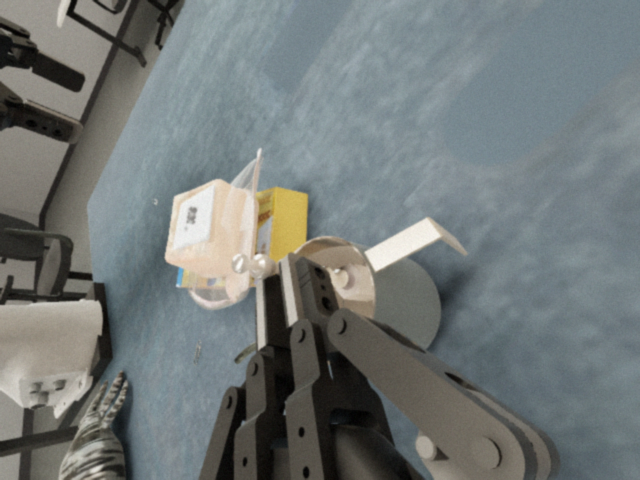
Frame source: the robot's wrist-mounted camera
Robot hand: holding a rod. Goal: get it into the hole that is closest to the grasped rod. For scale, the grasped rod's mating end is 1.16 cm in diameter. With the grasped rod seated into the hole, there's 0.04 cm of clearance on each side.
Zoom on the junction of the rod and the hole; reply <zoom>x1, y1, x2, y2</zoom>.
<zoom>280, 210, 380, 310</zoom>
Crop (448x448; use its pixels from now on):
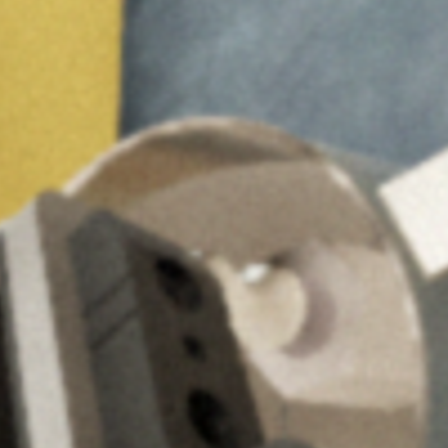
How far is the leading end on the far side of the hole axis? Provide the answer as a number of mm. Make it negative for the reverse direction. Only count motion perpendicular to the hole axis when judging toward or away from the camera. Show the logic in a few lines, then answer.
Leading end at (273, 307), hole at (300, 316)
Gap along the axis ≈ 12.9 mm
Pushed straight in, it lands at (323, 317)
Its miss has a component of 23.0 px towards the camera
Scale that way ≈ 5.69 px/mm
Offset = 23.0 / 5.69 = 4.0 mm
Answer: -4.0
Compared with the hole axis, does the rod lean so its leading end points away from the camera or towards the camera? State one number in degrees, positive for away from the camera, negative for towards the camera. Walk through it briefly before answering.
If it were straight, the rod would be seen about 35° from end-on
It's seen about 34° from end-on
Its back end leans 35 - 34 = 1° towards the camera, so its leading end points away from the camera
Answer: +1
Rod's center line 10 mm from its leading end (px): (232, 301)
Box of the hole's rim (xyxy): [266, 274, 336, 359]
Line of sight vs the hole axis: 34 degrees
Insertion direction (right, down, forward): [0.62, 0.21, 0.75]
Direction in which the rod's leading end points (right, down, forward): [0.61, 0.18, 0.77]
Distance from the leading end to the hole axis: 4.1 mm
